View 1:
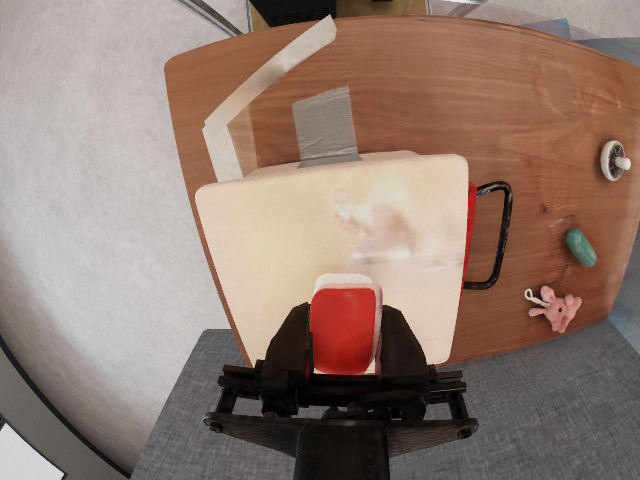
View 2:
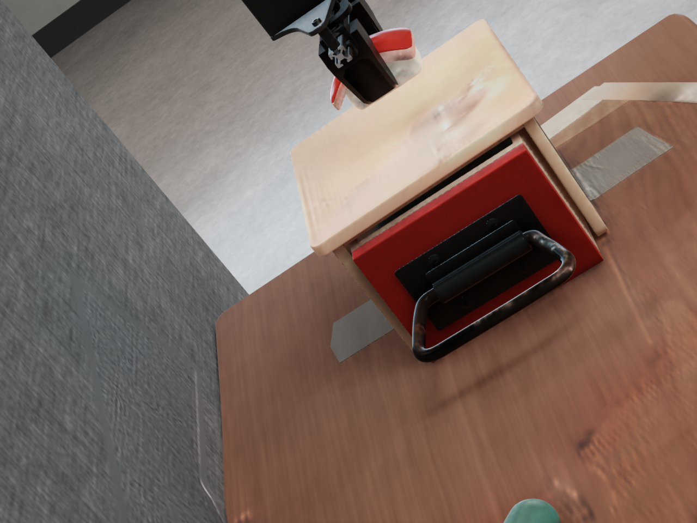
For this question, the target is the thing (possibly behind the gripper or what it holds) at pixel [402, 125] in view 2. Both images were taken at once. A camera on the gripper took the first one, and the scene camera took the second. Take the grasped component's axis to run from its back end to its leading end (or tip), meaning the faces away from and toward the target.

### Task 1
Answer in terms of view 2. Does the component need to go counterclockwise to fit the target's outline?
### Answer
Yes

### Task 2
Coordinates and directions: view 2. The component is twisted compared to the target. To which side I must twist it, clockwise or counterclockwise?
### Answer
Counterclockwise

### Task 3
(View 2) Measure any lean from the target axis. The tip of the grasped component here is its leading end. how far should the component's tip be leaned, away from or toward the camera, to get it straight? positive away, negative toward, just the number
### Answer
+2°

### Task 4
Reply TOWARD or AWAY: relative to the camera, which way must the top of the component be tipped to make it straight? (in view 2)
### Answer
TOWARD

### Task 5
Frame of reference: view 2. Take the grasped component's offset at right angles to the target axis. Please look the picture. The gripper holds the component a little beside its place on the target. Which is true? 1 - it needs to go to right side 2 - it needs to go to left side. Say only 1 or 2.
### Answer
2
